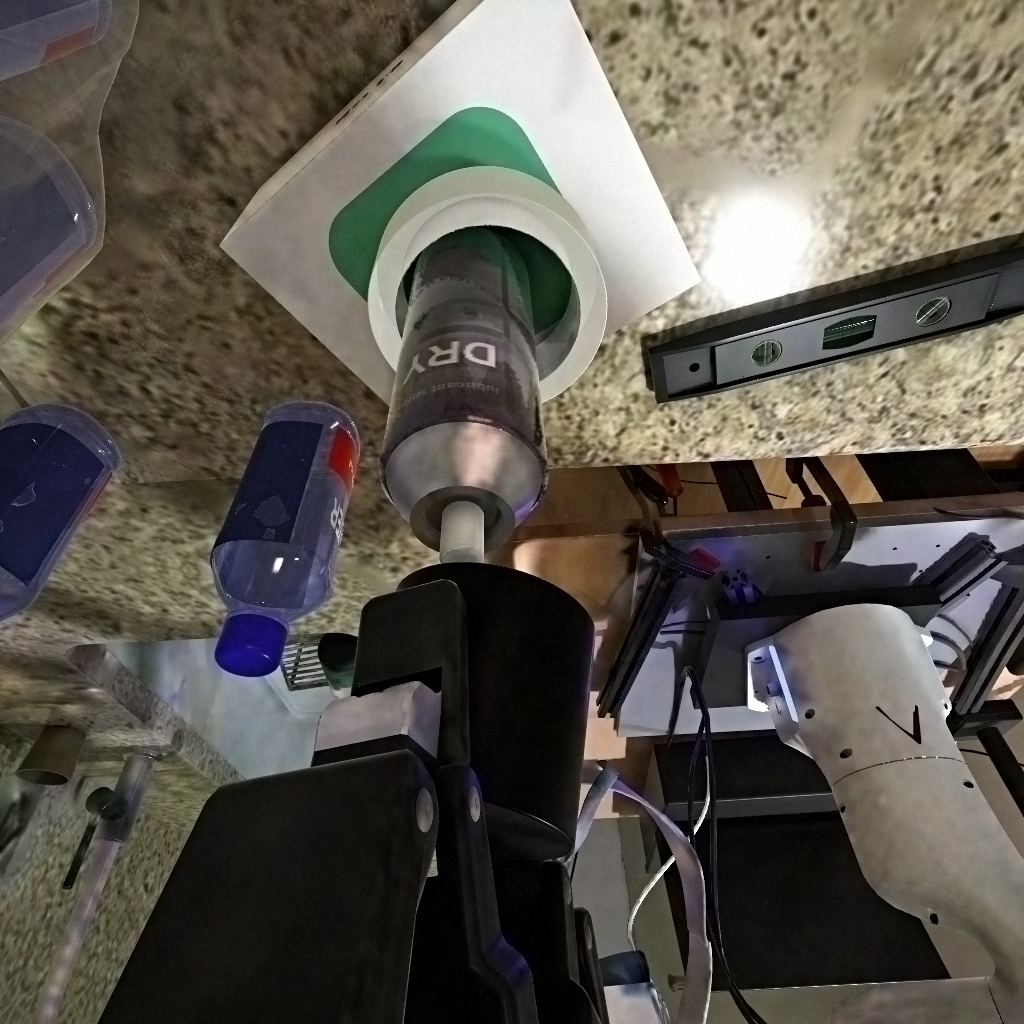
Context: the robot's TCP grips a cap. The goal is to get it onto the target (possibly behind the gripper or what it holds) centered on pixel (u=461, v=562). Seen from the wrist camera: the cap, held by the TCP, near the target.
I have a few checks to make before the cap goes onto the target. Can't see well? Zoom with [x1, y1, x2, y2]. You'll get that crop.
[350, 470, 690, 810]
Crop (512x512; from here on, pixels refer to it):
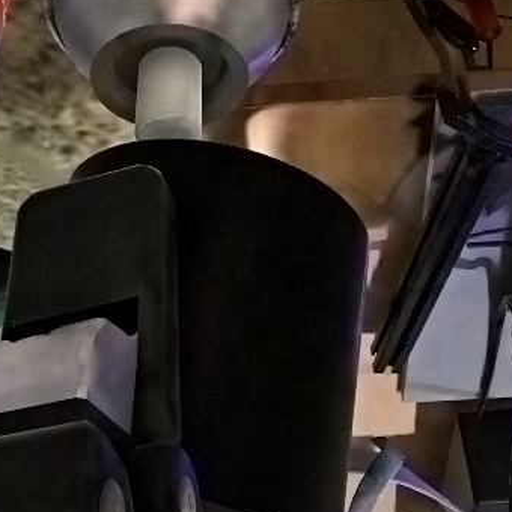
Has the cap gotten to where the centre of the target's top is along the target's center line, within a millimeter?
No
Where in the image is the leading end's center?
[215, 229]
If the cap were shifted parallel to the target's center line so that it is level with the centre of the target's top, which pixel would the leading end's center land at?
[214, 146]
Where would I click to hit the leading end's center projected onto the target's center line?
[164, 223]
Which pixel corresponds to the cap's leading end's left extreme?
[66, 201]
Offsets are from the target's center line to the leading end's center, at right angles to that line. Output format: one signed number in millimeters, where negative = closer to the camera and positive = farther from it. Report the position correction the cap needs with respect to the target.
-1.9
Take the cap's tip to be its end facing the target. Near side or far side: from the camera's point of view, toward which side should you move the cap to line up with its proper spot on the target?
Near side
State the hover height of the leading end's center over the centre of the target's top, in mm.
17.5 mm
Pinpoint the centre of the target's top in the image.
[167, 139]
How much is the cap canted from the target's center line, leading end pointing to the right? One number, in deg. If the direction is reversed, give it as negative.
11.7
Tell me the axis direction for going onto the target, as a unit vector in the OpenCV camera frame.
[-0.03, -0.73, 0.68]
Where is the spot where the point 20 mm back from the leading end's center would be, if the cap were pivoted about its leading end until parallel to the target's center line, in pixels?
[216, 342]
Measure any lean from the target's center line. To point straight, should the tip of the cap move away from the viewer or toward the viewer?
away
